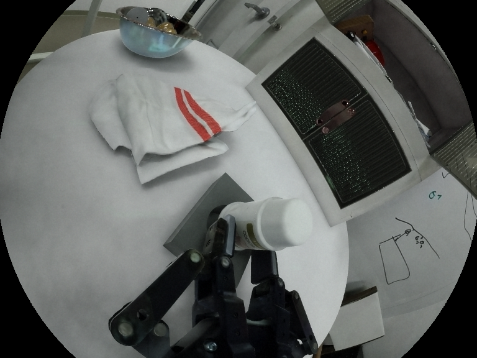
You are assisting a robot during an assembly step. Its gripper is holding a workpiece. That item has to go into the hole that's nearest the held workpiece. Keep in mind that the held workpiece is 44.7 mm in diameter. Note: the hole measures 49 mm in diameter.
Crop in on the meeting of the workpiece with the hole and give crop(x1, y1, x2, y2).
crop(180, 150, 330, 300)
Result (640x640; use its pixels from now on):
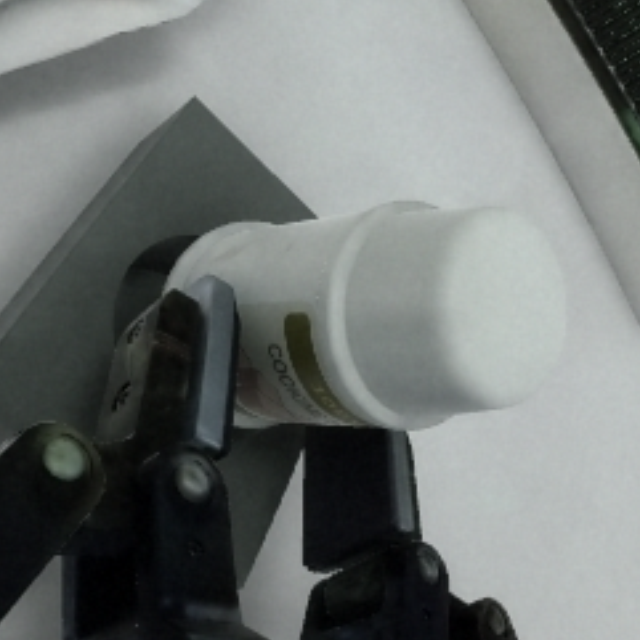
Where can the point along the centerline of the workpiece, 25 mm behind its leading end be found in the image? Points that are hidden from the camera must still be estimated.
(322, 320)
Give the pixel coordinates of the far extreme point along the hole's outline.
(284, 307)
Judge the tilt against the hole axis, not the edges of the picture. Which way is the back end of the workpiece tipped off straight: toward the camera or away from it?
The back end is tipped toward the camera.
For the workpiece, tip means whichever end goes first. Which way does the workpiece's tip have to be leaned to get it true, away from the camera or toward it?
Toward
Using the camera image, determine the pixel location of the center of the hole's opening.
(211, 337)
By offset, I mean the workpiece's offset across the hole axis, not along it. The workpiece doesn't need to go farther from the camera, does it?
No, it doesn't.
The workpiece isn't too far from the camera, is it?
Yes, it is.
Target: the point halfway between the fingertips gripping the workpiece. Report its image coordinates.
(270, 354)
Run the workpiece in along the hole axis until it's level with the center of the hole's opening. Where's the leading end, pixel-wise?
(223, 335)
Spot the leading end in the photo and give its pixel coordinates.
(251, 324)
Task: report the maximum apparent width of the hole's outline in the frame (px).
217
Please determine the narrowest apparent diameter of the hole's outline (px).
173
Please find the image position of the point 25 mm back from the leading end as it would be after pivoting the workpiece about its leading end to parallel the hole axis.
(332, 291)
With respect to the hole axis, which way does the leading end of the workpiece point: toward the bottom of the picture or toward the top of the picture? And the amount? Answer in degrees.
10° up
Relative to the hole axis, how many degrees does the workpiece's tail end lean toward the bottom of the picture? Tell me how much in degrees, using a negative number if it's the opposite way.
10
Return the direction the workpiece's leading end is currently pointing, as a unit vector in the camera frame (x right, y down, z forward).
[-0.53, 0.27, 0.81]
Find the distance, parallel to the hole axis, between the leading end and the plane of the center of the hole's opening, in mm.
9.9 mm
